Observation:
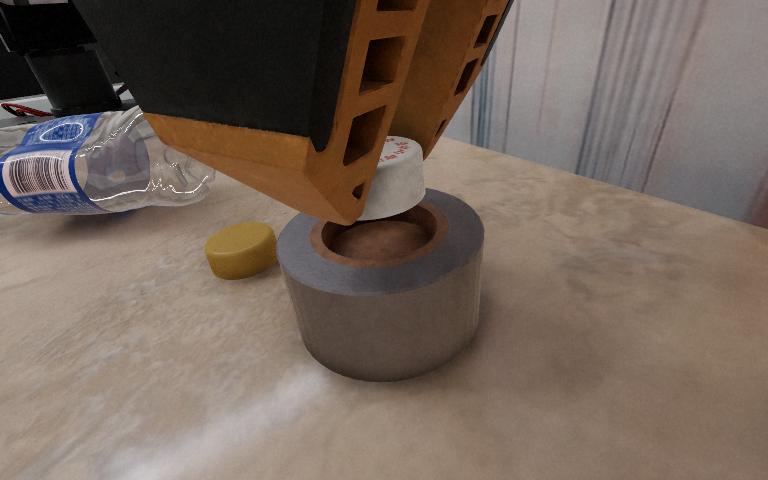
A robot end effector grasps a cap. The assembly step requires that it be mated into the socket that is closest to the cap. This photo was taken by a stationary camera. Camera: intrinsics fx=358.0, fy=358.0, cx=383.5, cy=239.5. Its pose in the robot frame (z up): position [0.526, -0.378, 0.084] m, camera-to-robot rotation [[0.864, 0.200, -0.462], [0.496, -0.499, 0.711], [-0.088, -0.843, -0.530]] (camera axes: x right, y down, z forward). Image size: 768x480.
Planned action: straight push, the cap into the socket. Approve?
Yes. It's lined up and straight, so guide it straight in.
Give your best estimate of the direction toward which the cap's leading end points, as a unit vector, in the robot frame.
[0.03, -0.01, -1.00]
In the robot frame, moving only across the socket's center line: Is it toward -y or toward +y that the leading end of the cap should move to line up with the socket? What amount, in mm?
0.3 mm -y
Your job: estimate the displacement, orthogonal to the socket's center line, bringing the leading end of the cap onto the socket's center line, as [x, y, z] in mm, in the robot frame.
[1.6, -0.3, 0.0]
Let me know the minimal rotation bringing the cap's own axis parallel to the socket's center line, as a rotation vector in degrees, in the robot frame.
[1, 2, 0]
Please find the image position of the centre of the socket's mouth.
x=378, y=226
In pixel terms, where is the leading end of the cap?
x=371, y=195
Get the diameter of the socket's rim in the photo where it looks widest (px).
117
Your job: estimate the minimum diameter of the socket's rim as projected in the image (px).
58
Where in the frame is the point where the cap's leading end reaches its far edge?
x=369, y=176
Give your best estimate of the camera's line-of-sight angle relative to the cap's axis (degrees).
67
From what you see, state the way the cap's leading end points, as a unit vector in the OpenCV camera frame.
[0.11, 0.85, 0.51]
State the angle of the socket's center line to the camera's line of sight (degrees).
60
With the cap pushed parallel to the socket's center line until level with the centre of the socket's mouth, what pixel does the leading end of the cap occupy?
x=374, y=224
